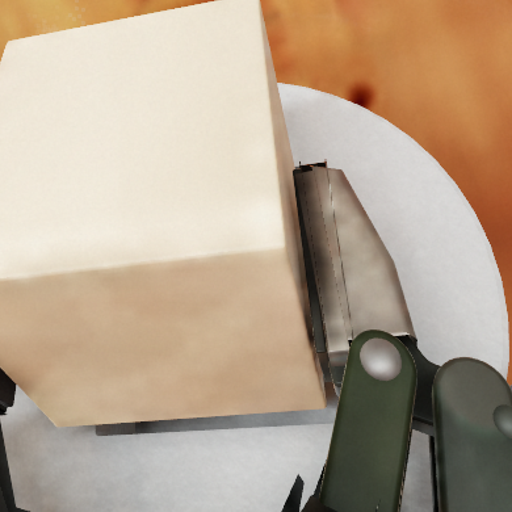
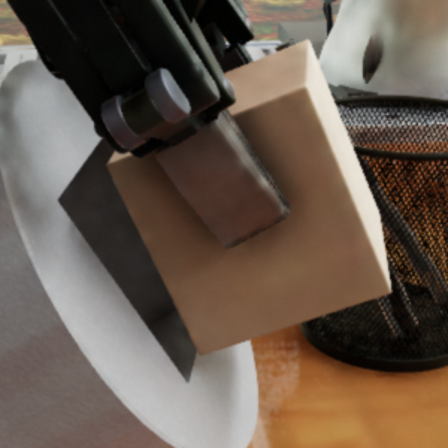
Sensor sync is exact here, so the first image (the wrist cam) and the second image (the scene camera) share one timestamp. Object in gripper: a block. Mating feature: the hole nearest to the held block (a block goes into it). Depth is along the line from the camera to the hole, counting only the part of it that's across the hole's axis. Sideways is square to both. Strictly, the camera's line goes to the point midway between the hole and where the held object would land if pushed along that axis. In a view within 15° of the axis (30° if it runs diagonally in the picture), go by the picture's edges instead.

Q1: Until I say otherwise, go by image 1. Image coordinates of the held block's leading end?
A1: (188, 283)
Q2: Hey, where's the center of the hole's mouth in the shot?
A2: (215, 288)
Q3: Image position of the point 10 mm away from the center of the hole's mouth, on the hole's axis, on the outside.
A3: (208, 273)
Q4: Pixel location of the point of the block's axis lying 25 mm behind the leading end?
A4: (161, 224)
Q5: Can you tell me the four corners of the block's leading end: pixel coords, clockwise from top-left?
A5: (91, 195), (294, 167), (327, 409), (56, 429)
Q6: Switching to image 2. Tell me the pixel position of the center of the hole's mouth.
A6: (144, 250)
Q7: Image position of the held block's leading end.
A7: (168, 224)
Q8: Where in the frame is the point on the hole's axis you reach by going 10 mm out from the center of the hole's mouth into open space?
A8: (170, 235)
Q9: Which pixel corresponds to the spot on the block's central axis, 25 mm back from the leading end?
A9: (243, 196)
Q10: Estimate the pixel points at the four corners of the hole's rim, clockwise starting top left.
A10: (105, 133), (212, 290), (188, 384), (57, 200)
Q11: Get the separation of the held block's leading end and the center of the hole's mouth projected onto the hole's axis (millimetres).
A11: 9.7
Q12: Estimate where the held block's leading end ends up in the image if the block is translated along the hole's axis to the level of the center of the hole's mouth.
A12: (143, 238)
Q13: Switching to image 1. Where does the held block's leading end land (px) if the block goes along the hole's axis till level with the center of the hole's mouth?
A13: (197, 298)
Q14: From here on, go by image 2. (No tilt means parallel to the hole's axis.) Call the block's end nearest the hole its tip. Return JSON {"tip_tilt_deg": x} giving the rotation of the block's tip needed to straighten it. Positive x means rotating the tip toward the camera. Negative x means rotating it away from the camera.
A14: {"tip_tilt_deg": -3}
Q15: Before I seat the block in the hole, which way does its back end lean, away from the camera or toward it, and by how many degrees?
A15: Away from the camera, by 3 degrees.
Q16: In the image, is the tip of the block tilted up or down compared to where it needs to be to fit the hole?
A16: up
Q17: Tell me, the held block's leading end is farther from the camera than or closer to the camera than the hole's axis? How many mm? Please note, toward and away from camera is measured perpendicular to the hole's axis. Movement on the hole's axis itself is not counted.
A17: 4.2 mm farther
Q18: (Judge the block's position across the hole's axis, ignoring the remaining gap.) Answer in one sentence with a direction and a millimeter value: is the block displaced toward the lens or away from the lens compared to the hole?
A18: It is displaced 4.2 mm away from the lens.
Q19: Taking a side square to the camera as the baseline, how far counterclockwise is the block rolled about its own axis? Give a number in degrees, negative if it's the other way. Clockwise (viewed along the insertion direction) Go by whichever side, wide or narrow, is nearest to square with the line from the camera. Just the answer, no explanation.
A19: 18
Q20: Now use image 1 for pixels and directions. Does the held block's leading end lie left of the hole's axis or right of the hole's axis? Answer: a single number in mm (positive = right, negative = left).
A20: -5.4
